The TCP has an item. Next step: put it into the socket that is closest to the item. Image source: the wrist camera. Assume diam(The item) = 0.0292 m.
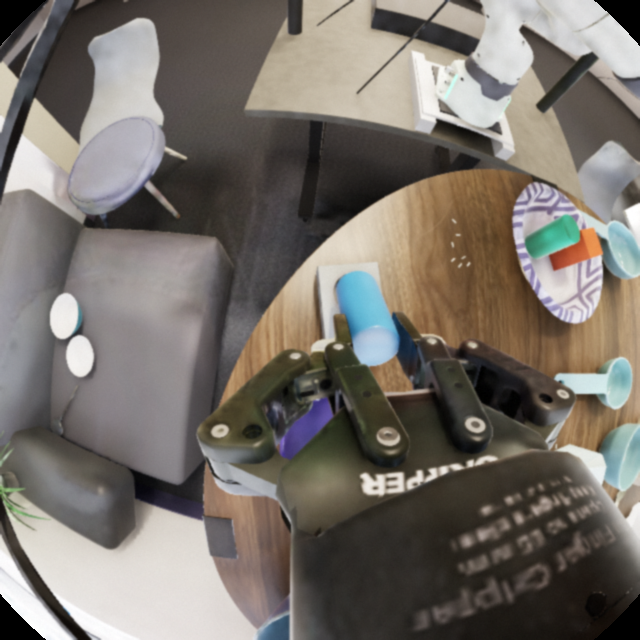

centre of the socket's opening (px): x=353, y=292
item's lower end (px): x=356, y=288
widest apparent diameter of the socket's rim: 40 px
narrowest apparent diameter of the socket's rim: 39 px
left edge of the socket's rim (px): x=333, y=292
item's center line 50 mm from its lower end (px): x=370, y=335
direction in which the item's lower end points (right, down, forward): [-0.06, -0.61, 0.79]
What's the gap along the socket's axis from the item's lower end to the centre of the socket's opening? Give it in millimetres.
Can't tell exactly at this size: about 5 to 28 mm. A closer look would settle it.
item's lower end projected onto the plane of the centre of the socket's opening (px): x=353, y=292
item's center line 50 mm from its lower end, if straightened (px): x=374, y=269
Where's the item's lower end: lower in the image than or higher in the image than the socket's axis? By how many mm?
lower, 0.4 mm
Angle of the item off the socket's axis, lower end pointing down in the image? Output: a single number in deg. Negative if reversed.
-43
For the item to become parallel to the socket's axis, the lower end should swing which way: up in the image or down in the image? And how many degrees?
down, 43°
